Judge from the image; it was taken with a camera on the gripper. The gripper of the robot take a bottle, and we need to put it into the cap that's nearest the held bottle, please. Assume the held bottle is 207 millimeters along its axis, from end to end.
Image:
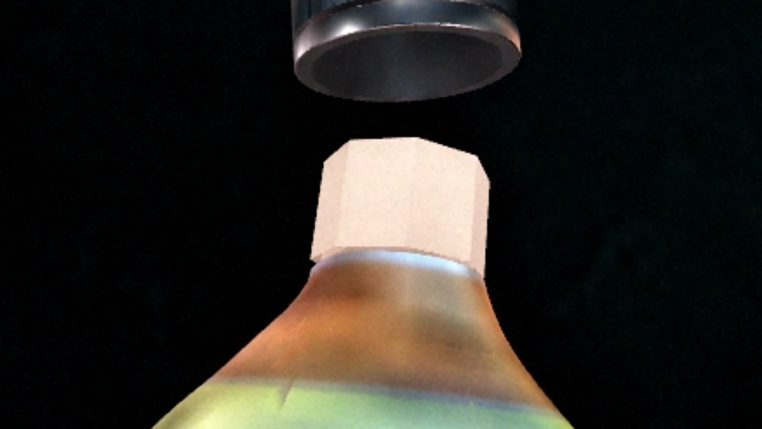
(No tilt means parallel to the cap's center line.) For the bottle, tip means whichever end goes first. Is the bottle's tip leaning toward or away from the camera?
It's leaning away from the camera.

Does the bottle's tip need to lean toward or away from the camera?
It needs to lean toward the camera.

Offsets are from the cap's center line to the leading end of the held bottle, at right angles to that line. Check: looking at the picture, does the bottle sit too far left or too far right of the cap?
Too far left

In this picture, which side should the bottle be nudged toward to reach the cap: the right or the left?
It should be nudged toward the right.

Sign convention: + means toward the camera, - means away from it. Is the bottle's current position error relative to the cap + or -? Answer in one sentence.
The error is -.

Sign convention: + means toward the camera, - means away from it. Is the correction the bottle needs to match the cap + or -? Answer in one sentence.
The correction is +.

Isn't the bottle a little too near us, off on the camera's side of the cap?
No

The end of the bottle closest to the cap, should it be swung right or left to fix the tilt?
It should be swung left.

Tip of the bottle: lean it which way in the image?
Left
